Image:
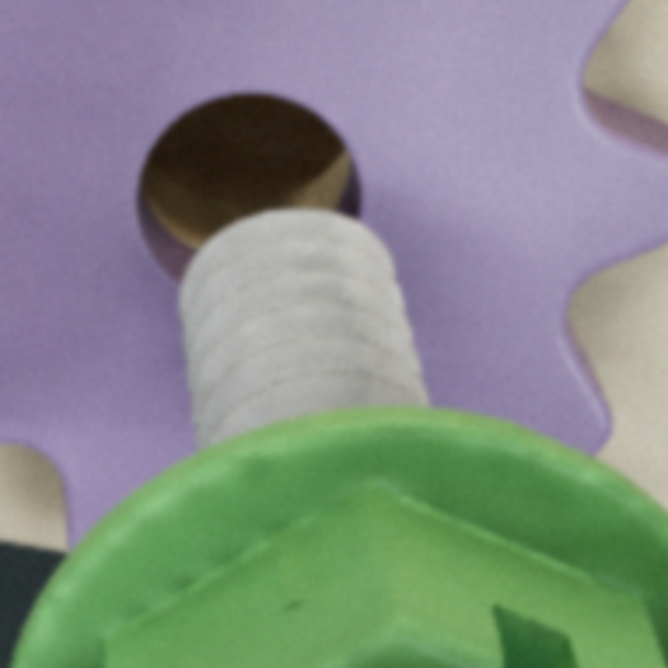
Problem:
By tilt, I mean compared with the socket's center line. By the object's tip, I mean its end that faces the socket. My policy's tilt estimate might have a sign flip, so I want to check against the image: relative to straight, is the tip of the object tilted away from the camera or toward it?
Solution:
The tip is tilted toward the camera.

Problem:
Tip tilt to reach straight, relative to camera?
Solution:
7° away from the camera.

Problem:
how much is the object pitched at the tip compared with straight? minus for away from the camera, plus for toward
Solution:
+7°

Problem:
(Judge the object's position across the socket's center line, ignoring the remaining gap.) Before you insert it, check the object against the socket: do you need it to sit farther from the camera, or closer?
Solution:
Closer

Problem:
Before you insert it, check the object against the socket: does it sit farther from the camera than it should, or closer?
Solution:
Farther

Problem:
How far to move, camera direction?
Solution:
4 mm toward the camera.

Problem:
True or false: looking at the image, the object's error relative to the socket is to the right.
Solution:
True

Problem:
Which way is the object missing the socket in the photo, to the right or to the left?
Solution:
It's missing it to the right.
